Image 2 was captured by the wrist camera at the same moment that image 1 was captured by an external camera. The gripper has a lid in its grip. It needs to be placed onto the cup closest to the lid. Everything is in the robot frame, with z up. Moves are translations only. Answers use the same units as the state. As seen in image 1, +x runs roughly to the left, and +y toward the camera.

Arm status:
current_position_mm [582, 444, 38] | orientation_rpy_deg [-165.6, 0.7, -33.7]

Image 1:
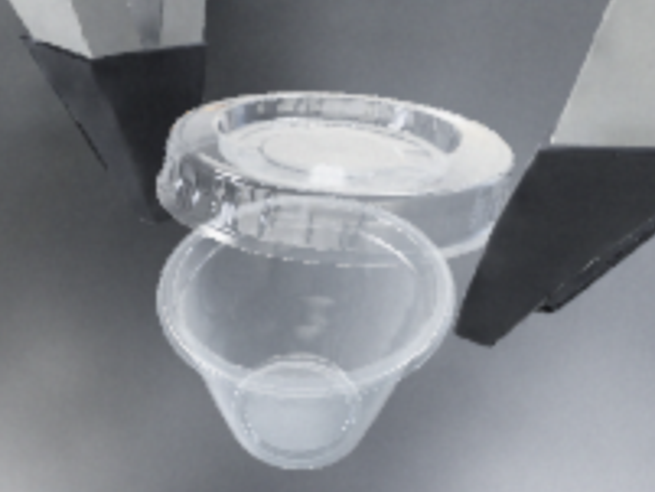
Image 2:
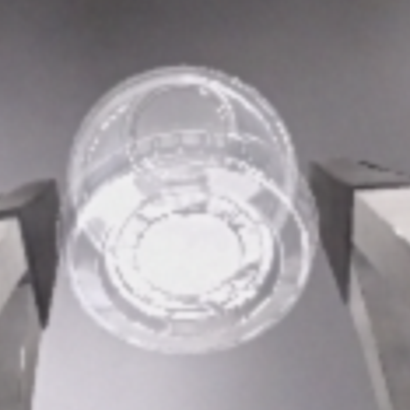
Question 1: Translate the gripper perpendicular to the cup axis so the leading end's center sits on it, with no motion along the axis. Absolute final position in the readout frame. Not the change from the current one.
[586, 450, 38]
